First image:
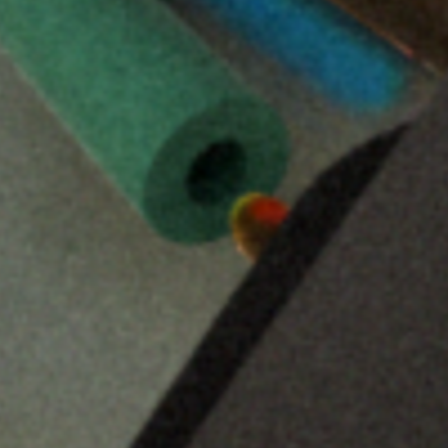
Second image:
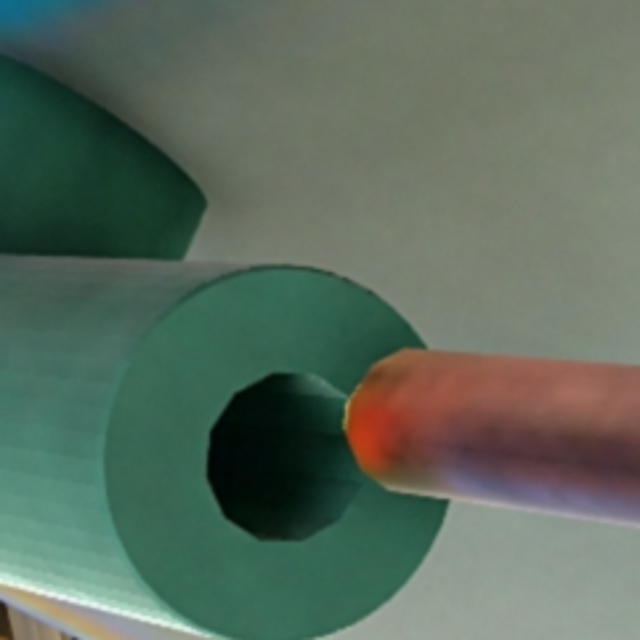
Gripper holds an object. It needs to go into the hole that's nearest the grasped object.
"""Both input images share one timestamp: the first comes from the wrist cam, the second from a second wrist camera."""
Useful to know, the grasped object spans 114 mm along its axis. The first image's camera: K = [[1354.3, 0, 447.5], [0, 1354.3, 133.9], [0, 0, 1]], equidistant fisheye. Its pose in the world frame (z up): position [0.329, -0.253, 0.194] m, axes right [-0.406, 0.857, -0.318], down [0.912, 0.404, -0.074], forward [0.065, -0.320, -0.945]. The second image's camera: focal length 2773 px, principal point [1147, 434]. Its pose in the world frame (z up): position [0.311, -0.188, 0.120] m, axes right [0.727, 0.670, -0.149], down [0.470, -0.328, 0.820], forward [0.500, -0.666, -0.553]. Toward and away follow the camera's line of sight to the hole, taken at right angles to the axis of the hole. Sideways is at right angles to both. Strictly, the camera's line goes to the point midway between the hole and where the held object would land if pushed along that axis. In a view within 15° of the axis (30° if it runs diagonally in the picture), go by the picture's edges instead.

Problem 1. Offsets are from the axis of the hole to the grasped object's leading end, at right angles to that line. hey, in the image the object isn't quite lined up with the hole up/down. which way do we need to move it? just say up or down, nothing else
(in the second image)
down
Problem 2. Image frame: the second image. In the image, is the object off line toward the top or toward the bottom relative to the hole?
Toward the top
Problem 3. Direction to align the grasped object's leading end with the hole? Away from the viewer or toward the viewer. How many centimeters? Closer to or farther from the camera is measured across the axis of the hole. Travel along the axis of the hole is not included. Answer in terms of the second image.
0.4 cm toward
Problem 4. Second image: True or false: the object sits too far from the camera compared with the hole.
True
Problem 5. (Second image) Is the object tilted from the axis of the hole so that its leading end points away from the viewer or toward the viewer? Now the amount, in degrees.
1° toward
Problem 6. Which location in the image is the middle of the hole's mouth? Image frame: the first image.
[218, 173]
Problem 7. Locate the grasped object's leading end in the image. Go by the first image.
[248, 210]
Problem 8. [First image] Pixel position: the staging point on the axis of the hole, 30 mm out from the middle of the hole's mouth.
[348, 306]
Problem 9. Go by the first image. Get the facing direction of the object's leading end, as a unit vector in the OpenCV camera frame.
[-0.61, -0.51, 0.60]
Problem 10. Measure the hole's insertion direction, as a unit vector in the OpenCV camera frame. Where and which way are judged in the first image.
[-0.61, -0.50, 0.61]
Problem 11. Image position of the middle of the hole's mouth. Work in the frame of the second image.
[288, 457]
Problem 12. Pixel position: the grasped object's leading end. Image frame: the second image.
[384, 417]
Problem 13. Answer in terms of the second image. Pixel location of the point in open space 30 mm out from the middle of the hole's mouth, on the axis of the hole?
[557, 496]
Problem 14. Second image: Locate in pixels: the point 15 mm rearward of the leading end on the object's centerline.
[521, 433]
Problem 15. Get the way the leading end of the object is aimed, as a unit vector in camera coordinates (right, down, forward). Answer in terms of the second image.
[-0.70, -0.06, 0.71]
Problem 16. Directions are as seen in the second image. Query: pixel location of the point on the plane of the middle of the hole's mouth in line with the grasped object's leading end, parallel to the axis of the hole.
[351, 413]
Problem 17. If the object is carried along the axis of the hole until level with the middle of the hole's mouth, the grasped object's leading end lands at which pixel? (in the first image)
[232, 194]
